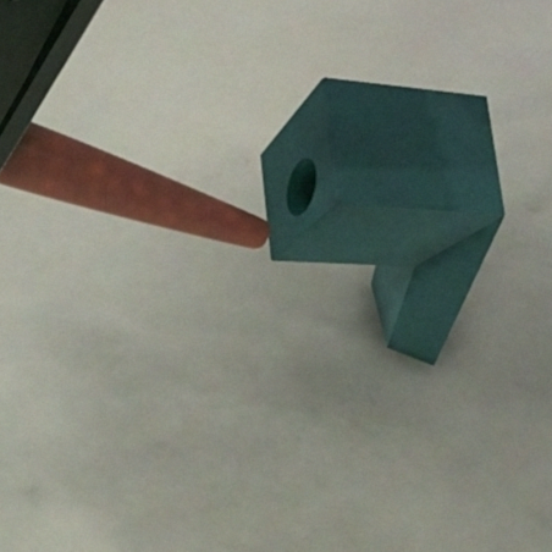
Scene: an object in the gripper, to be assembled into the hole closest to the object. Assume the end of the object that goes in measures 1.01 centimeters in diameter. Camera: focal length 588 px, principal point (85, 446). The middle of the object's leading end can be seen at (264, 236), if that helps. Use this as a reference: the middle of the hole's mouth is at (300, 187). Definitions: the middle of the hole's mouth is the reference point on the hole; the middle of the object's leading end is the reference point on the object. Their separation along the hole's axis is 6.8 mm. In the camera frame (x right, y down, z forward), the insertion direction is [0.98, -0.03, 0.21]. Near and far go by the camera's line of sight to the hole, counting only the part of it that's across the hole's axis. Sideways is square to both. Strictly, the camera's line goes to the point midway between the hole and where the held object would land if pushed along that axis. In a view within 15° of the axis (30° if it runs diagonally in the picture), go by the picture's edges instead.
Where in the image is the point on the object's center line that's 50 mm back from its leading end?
(49, 163)
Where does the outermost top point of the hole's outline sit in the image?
(306, 158)
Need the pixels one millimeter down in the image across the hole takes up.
5.1
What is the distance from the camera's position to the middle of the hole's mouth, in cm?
14.6 cm
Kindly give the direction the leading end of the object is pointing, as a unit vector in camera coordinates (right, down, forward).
[0.93, 0.16, 0.34]
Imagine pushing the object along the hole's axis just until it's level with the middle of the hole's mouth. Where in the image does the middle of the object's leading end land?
(292, 238)
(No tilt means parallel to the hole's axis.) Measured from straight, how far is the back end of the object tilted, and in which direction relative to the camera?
3.0°, toward the camera
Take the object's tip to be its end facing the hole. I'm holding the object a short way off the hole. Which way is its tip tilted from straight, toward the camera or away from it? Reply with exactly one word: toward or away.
away
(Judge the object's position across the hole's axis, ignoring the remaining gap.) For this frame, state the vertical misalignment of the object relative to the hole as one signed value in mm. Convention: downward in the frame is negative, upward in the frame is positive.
-10.3 mm
